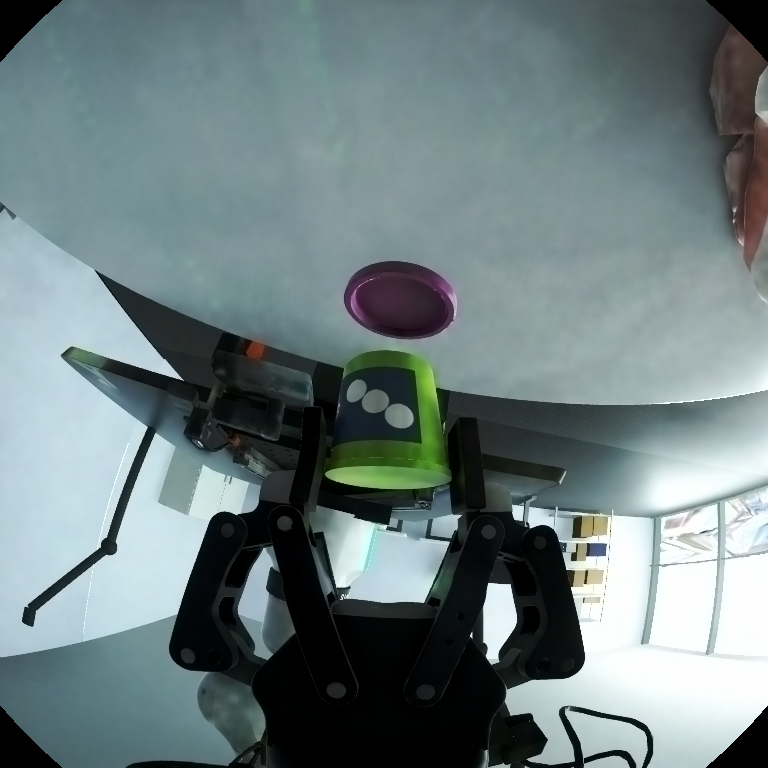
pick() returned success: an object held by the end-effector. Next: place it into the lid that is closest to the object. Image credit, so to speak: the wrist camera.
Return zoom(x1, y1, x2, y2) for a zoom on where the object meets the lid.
zoom(270, 150, 630, 510)
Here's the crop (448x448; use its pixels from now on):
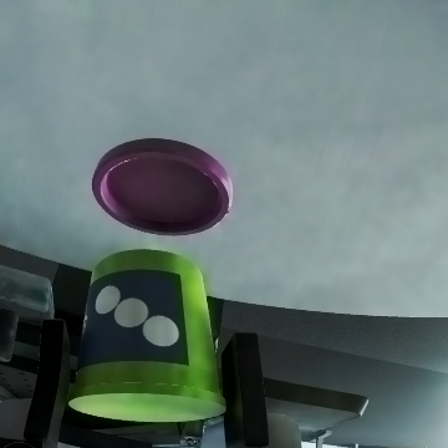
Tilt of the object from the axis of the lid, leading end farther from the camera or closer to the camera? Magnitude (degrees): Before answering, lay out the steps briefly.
If it were straight, the object would be seen about 62° from end-on
It's seen about 61° from end-on
Its rear end leans 62 - 61 = 1° closer to the camera, so its leading end points farther from the camera
Answer: Farther, 1°
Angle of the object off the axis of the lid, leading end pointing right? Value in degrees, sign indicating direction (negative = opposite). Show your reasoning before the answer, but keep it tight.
Leading end at [147, 275]
30 mm back along its center line: [143, 359]
If it were straight, that would be at [129, 357]
The difference has a component of 13.8 px right
At about 3.17 px/mm, that's 13.8 / 3.17 = 4.4 mm
Its rear end leans asin(4.4 / 30) = 8° that way, so its leading end points left
Answer: -8
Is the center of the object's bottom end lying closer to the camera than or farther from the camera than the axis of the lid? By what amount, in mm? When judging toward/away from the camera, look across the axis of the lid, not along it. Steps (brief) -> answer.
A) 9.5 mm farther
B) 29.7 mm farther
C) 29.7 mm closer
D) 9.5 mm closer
Leading end at [147, 275], lid at [160, 199]
Gap along the axis ≈ 26.4 mm
Pushed straight in, it lands at [160, 215]
Its miss has a component of 15.6 px farther from the camera
Scale that way ≈ 1.65 px/mm
Offset = 15.6 / 1.65 = 9.5 mm
Answer: A
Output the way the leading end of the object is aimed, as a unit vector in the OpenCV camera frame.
[0.04, -0.89, 0.45]
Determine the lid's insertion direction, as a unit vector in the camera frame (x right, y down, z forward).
[0.19, -0.88, 0.44]
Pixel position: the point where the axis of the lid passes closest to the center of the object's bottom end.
[146, 261]
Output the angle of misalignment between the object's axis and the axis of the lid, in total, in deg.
8°
